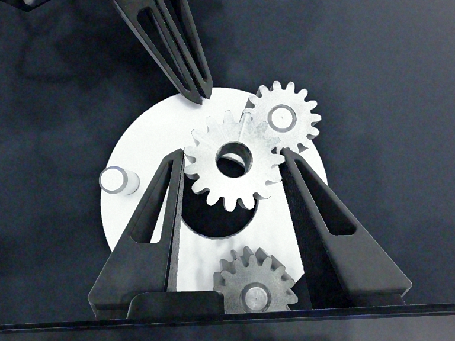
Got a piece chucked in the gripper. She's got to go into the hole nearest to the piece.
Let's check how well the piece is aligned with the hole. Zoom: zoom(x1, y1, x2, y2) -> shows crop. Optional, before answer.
zoom(110, 50, 350, 290)
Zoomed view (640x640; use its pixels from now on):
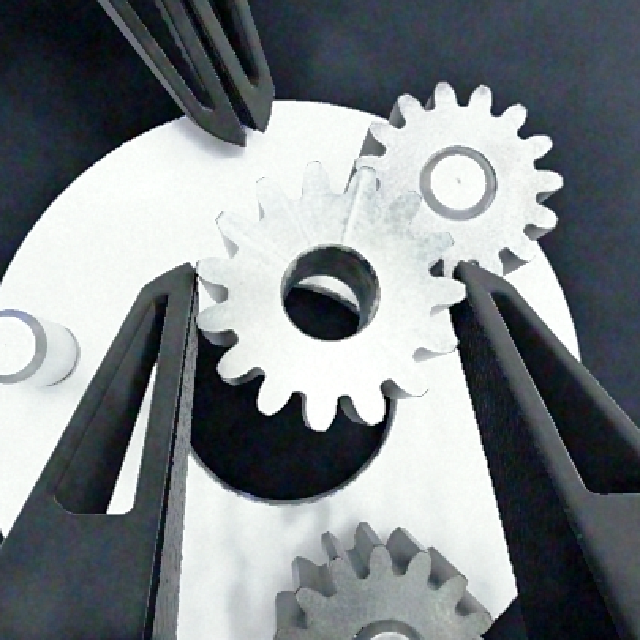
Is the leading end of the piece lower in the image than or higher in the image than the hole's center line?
Higher
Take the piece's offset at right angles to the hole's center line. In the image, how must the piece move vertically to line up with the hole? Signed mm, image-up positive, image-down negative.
-14 mm
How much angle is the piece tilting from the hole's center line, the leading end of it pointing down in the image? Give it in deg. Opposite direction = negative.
1
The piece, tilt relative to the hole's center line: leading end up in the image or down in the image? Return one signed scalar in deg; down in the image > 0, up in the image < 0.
1
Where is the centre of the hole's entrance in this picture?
[285, 391]
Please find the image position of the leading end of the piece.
[320, 314]
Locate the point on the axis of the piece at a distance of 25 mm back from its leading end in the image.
[329, 293]
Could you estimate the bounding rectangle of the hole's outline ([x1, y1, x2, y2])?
[174, 281, 396, 503]
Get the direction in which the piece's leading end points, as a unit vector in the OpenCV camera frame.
[-0.05, 0.12, 0.99]
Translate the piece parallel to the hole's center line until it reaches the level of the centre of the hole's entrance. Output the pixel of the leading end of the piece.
[313, 328]
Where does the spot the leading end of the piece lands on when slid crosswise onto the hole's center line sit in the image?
[287, 390]
